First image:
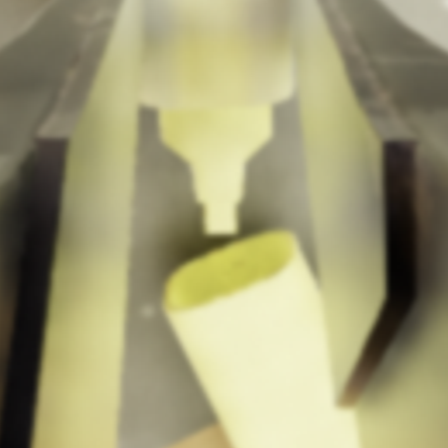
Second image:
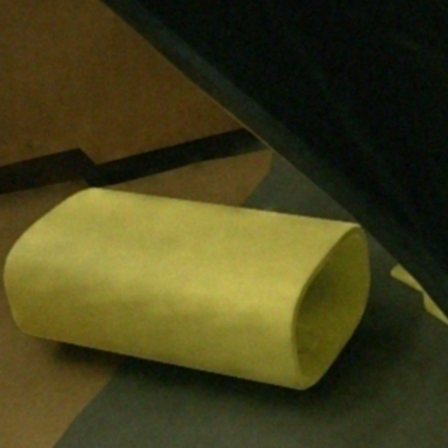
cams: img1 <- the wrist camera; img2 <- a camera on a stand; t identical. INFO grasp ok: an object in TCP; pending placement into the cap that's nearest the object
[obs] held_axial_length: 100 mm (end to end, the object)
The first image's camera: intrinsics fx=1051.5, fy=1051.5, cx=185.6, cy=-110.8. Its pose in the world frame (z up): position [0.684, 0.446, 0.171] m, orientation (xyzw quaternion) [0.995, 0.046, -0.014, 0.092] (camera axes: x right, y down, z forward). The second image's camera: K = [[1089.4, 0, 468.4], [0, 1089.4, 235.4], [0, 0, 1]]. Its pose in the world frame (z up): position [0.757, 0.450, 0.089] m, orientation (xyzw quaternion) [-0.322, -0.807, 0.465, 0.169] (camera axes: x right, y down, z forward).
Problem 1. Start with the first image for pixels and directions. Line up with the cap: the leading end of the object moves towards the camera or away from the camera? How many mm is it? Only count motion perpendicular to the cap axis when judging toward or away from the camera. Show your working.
The first image: leading end at (221, 231), cap at (228, 269)
The second image: leading end at (404, 265), cap at (333, 304)
Let g be the gap along the axis, d the offset away from the first image's camera, and s the offset to the right in the first image
s ≈ 1.5 mm
In the first image it looks 5.4 mm out along the axis: 0.89 g + 0.46 d = 5.4
In the second image it looks -5.9 mm across the axis (down is positive): 0.64 d + 0.76 s = -5.9
Solving: g = 11.8 mm, d = -11.0 mm
Answer: 11.0 mm away

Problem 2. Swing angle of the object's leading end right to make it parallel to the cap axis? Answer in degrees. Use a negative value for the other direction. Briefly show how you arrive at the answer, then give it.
Leading end at (221, 231)
30 mm back along its center line: (212, 43)
If it were straight, that would be at (139, 60)
The difference has a component of 72.4 px right
At about 6.76 px/mm, that's 72.4 / 6.76 = 10.7 mm
Its back end leans asin(10.7 / 30) = 21° that way, so its leading end points left
Answer: +21

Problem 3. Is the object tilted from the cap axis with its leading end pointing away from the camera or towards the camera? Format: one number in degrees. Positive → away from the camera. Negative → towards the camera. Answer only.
+5
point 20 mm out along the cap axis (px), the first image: (178, 165)
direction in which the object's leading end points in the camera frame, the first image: [0.05, 0.98, 0.17]
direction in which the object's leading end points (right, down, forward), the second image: [-0.77, -0.31, 0.55]
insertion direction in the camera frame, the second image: [-0.95, -0.14, 0.28]
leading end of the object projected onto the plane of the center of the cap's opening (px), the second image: (312, 251)
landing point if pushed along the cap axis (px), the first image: (251, 296)

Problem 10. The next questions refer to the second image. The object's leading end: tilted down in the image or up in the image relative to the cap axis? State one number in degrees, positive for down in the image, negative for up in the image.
-13

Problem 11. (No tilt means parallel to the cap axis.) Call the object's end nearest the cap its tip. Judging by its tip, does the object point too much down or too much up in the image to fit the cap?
up
